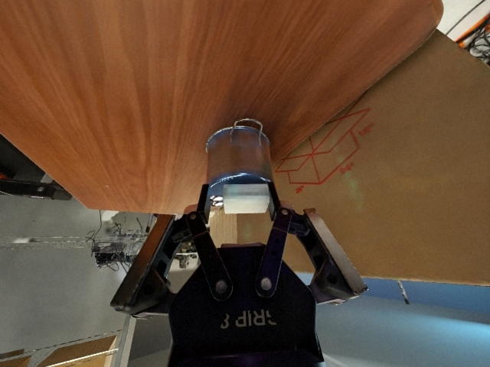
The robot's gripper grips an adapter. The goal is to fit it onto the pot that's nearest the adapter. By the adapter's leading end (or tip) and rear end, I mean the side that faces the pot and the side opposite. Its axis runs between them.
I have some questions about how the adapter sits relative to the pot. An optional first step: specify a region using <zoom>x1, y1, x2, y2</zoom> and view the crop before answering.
<zoom>180, 110, 320, 250</zoom>
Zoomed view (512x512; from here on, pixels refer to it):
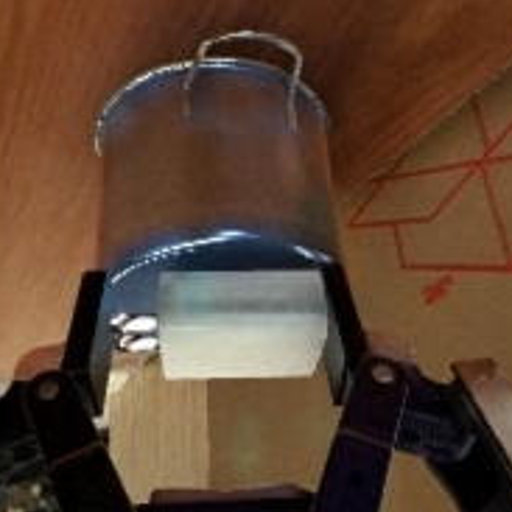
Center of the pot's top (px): (223, 302)
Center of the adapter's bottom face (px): (238, 294)
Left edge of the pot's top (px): (102, 309)
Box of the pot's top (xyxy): [100, 244, 342, 341]
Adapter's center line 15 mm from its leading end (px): (240, 336)
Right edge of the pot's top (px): (344, 294)
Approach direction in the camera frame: [-0.06, -0.89, 0.44]
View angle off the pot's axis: 67.1°
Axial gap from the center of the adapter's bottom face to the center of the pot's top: 5.5 mm
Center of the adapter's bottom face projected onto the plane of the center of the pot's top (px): (237, 278)
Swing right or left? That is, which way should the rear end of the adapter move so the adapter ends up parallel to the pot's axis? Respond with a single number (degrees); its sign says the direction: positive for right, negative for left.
1.0
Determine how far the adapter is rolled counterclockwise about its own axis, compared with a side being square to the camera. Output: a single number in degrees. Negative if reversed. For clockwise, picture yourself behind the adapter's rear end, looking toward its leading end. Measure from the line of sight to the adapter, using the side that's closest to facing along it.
-4.1
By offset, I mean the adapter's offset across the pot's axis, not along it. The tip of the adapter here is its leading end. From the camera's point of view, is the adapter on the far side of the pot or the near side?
The near side
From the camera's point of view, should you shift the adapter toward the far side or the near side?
The far side
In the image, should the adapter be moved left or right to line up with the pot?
Left
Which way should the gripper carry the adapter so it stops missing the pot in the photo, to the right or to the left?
It should carry it to the left.
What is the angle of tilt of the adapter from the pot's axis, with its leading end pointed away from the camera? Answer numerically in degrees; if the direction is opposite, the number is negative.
7.4
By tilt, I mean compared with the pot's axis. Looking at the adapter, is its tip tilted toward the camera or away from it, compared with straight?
away
